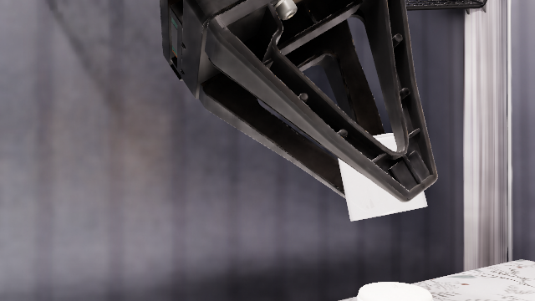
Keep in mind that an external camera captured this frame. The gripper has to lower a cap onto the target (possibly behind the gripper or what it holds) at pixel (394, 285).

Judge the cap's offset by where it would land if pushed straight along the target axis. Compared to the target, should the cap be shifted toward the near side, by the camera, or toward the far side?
Toward the near side, 11 mm.
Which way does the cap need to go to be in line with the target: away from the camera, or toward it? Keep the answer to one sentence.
It needs to go toward the camera.
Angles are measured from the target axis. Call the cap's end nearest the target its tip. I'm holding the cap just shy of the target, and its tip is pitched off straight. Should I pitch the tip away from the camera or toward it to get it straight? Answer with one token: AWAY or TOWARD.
AWAY
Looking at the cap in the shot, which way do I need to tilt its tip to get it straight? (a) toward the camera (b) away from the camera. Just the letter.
b
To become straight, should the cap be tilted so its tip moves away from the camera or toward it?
It should be tilted so its tip moves away from the camera.
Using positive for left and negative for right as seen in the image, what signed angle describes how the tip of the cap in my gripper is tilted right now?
-13°
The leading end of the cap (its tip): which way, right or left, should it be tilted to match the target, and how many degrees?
Left, 13°
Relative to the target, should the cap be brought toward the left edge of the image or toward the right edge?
It should be brought toward the right edge.
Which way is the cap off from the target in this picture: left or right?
left
